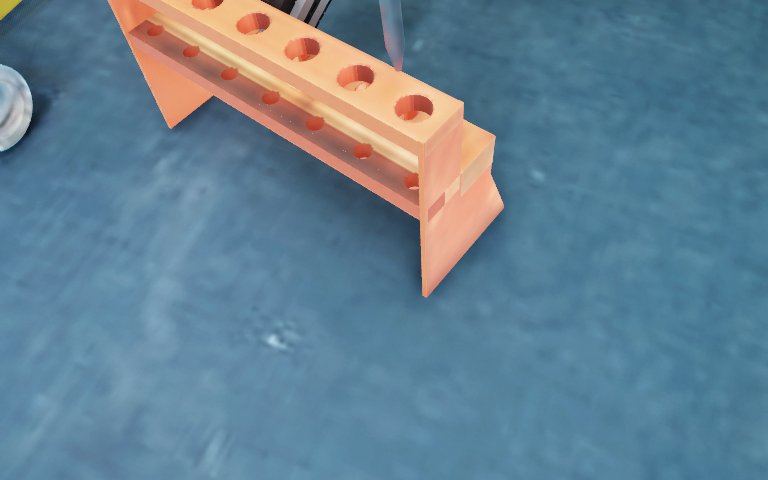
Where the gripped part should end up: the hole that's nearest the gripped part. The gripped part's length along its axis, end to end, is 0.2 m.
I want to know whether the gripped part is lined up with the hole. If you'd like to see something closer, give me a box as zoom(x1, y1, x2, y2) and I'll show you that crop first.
zoom(300, 0, 470, 170)
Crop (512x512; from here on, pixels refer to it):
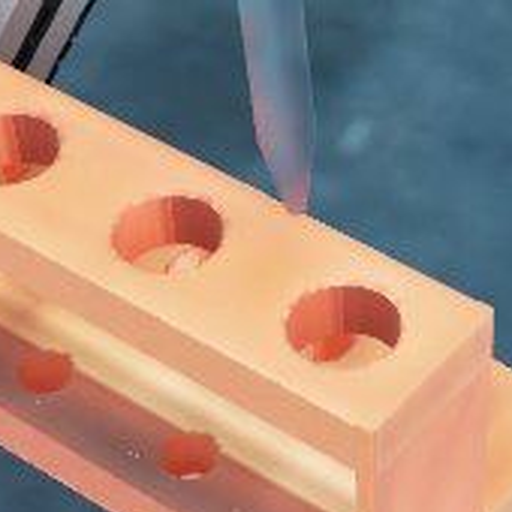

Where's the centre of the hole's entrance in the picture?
[343, 324]

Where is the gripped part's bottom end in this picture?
[296, 209]

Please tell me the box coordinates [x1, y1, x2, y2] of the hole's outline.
[287, 283, 401, 366]

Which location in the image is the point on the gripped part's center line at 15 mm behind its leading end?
[280, 84]

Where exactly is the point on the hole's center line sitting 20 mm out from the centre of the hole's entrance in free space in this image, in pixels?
[338, 180]

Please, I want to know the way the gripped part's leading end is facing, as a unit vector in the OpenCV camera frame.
[0.12, 0.58, 0.80]

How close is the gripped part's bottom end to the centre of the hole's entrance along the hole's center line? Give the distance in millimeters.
16 mm

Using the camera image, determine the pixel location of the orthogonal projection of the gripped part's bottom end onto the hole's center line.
[339, 207]

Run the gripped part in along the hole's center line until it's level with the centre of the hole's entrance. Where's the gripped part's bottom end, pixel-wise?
[303, 326]

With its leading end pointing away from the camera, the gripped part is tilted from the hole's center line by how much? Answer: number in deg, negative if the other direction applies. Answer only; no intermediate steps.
-2

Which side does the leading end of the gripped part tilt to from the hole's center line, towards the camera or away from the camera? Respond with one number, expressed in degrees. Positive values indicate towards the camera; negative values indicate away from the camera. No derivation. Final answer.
2

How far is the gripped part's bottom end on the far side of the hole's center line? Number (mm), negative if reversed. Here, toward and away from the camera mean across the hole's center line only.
0

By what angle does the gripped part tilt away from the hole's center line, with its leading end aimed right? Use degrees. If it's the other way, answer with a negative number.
3

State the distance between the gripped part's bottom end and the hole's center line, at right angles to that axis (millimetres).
4 mm
